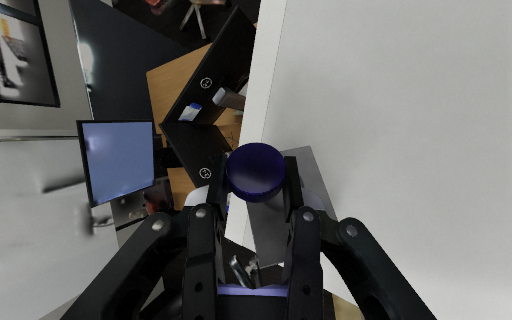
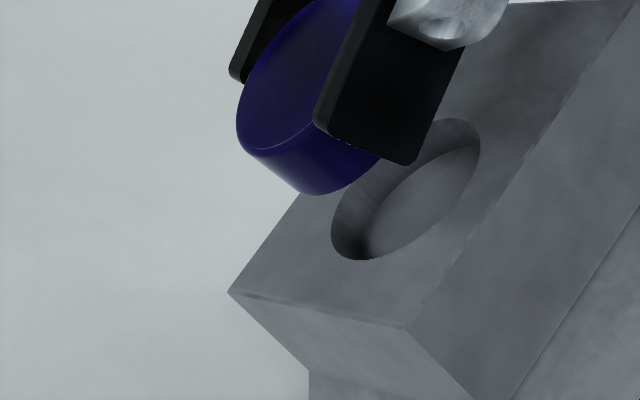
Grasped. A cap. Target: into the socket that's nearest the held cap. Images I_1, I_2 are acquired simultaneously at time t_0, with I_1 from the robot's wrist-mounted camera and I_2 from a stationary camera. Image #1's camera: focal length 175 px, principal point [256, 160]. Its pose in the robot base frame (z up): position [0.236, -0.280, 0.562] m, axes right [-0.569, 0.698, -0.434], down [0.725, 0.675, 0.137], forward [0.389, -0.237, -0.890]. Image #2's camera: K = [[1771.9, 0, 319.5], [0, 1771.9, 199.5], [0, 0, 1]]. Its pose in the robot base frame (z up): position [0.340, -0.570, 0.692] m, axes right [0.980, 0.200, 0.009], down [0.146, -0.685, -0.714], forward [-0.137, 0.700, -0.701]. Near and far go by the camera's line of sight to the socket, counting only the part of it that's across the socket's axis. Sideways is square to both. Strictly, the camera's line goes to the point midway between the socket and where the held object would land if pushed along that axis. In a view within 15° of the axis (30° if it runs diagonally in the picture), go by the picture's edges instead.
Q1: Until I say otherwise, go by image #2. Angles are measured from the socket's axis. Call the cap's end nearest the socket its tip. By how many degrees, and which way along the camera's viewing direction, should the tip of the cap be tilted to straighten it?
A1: 3° toward the camera
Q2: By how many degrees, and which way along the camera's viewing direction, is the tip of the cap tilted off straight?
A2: 3° away from the camera
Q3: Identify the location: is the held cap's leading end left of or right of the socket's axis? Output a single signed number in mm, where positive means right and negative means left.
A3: 3.5
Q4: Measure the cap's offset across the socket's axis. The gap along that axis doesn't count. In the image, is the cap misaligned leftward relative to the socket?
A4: No
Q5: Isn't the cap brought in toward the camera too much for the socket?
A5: Yes
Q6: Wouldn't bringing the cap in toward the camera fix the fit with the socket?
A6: No
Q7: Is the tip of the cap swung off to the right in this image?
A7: Yes.
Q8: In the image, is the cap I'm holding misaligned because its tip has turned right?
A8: Yes
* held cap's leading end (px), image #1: [255, 176]
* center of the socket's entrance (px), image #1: [281, 187]
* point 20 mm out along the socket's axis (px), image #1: [285, 181]
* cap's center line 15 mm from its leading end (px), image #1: [255, 166]
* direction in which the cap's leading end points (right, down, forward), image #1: [-0.01, 0.51, 0.86]
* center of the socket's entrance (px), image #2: [403, 188]
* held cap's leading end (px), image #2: [355, 113]
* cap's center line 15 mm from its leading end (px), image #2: [302, 73]
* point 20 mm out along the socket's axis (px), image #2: [349, 130]
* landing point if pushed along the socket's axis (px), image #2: [451, 216]
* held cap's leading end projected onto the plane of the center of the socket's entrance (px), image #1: [254, 186]
